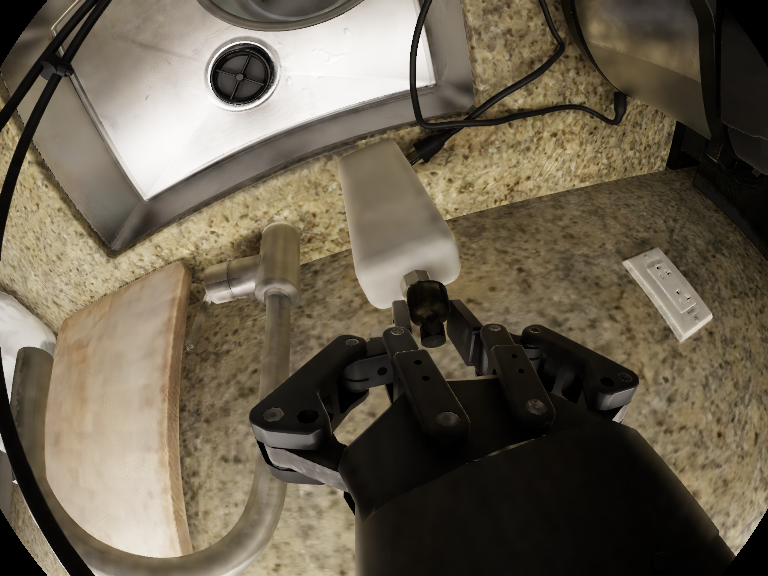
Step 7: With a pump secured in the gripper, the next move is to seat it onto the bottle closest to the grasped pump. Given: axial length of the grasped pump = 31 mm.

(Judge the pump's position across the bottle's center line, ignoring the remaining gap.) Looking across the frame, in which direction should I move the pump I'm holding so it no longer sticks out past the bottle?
To the left.

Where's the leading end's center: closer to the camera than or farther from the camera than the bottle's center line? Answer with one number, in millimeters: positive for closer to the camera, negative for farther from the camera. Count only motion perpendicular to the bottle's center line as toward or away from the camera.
3.9

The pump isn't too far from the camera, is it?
No, it isn't.

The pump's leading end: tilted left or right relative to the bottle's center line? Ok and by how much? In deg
Right, 9°

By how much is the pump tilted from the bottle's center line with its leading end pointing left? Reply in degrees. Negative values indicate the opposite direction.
-9

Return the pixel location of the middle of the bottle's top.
x=418, y=292

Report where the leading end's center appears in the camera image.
x=426, y=293

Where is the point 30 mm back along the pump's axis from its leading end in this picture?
x=433, y=341

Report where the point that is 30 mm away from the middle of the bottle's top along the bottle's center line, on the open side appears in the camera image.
x=433, y=333

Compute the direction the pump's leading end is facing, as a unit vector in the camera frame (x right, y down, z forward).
[-0.05, -0.81, 0.58]

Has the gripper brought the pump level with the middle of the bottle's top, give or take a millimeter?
No

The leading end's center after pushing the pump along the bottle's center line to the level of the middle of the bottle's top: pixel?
x=423, y=285
